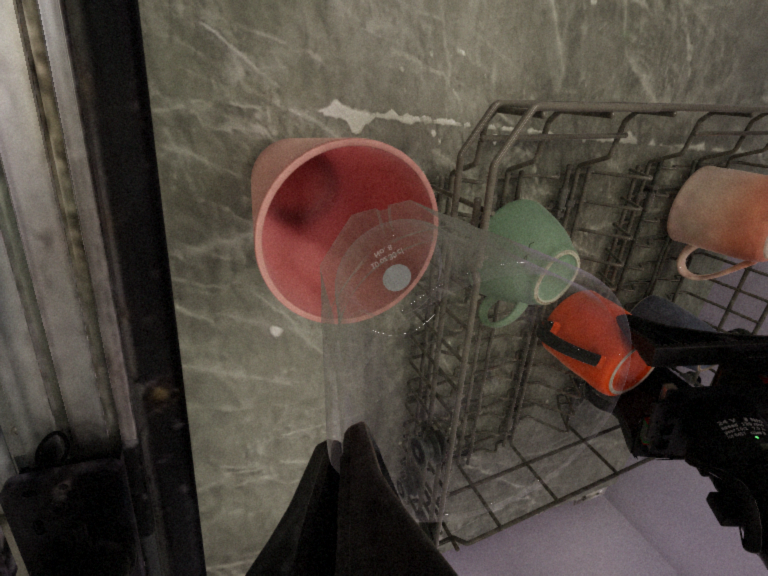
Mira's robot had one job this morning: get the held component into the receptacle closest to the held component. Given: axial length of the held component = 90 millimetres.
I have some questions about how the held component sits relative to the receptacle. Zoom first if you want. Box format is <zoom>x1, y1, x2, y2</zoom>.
<zoom>130, 0, 590, 460</zoom>
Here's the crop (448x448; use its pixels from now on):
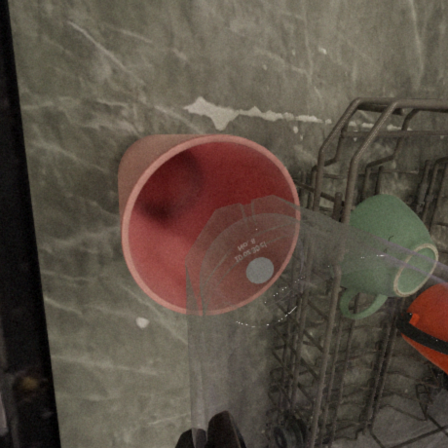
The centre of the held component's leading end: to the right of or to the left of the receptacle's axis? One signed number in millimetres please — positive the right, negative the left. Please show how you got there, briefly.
Leading end at (256, 265), receptacle at (219, 234)
Gap along the axis ≈ 15.3 mm
Pushed straight in, it lands at (243, 252)
Its miss has a component of 23.9 px to the right
Scale that way ≈ 1.97 px/mm
Offset = 23.9 / 1.97 = 12.1 mm
Answer: 12.1
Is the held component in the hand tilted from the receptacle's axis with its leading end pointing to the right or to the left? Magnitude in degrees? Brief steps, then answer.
Leading end at (256, 265)
50 mm back along its center line: (295, 322)
If it were straight, that would be at (314, 319)
The difference has a component of 18.2 px to the left
At about 2.53 px/mm, that's 18.2 / 2.53 = 7.2 mm
Its rear end leans asin(7.2 / 50) = 8° that way, so its leading end points to the right
Answer: right, 8°
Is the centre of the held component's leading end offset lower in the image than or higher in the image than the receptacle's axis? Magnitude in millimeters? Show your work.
Leading end at (256, 265), receptacle at (219, 234)
Gap along the axis ≈ 15.3 mm
Pushed straight in, it lands at (243, 252)
Its miss has a component of 22.4 px toward the bottom of the picture
Scale that way ≈ 1.94 px/mm
Offset = 22.4 / 1.94 = 11.5 mm
Answer: lower, 11.5 mm
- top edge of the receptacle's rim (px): (215, 141)
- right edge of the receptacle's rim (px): (296, 222)
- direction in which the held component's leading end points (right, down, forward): [-0.26, -0.43, 0.86]
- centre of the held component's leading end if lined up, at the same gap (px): (231, 245)
